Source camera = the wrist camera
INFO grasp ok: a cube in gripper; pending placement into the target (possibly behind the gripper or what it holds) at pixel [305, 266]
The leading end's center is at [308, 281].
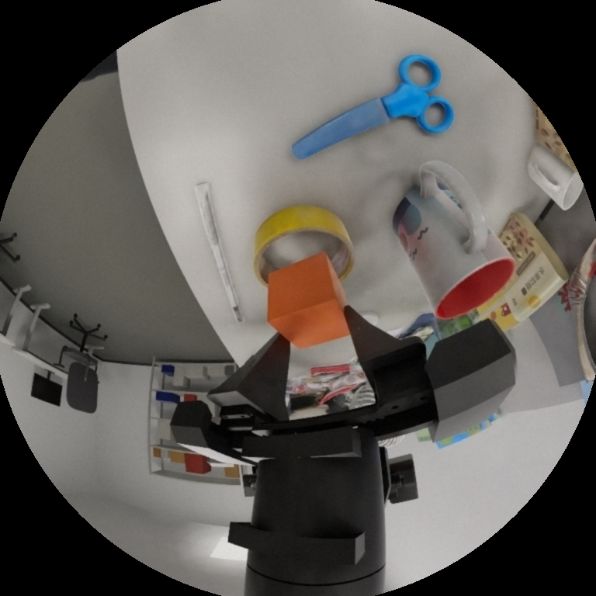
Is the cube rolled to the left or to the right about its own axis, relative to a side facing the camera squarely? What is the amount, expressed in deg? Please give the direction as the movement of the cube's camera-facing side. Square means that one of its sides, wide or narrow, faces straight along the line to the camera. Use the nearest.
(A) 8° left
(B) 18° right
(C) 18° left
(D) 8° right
C
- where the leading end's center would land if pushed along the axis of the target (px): [307, 273]

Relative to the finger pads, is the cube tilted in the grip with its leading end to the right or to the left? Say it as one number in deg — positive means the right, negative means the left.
1
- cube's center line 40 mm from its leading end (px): [313, 320]

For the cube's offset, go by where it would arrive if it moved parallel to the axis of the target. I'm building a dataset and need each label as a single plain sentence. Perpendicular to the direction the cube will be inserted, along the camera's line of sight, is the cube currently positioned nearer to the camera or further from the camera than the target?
It is positioned further from the camera.

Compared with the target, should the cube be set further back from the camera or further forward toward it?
Further forward
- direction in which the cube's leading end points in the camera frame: [-0.07, -0.77, 0.63]
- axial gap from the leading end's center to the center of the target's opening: 10 mm

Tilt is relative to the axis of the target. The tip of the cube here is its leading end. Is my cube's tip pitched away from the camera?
Yes.
